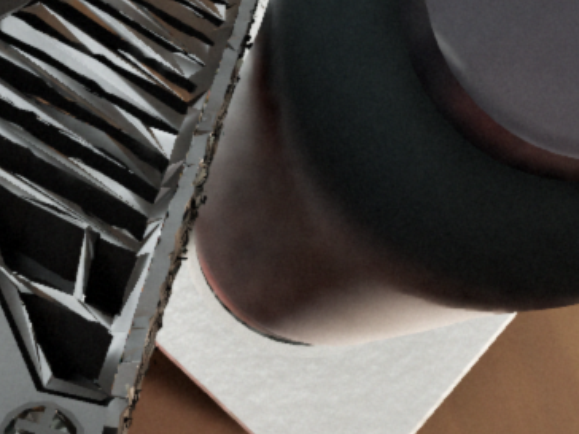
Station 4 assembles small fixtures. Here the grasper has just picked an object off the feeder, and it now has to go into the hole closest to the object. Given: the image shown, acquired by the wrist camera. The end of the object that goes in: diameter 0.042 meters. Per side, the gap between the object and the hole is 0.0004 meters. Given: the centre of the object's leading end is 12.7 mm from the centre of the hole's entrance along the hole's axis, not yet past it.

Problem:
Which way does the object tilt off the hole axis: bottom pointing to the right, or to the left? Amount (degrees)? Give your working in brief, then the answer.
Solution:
Bottom at (309, 222)
50 mm back along its center line: (378, 165)
If it were straight, that would be at (309, 219)
The difference has a component of 68.9 px to the right
At about 7.68 px/mm, that's 68.9 / 7.68 = 9.0 mm
Its upper end leans asin(9.0 / 50) = 10° that way, so its bottom points to the left
Answer: left, 10°
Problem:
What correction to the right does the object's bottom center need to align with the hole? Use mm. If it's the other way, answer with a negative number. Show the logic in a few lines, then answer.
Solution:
Bottom at (309, 222), hole at (311, 223)
Gap along the axis ≈ 12.7 mm
Pushed straight in, it lands at (309, 222)
Its miss has a component of 1.8 px to the left
Scale that way ≈ 6.04 px/mm
Offset = 1.8 / 6.04 = 0.3 mm
Answer: 0.3
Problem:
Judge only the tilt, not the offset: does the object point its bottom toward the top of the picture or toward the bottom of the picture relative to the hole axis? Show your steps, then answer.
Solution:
Bottom at (309, 222)
50 mm back along its center line: (378, 165)
If it were straight, that would be at (309, 219)
The difference has a component of 54.0 px toward the top of the picture
At about 7.79 px/mm, that's 54.0 / 7.79 = 6.9 mm
Its upper end leans asin(6.9 / 50) = 8° that way, so its bottom points toward the bottom of the picture
Answer: down
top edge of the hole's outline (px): (313, 94)
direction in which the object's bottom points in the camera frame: [-0.25, 0.34, 0.91]
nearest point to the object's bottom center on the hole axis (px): (311, 223)
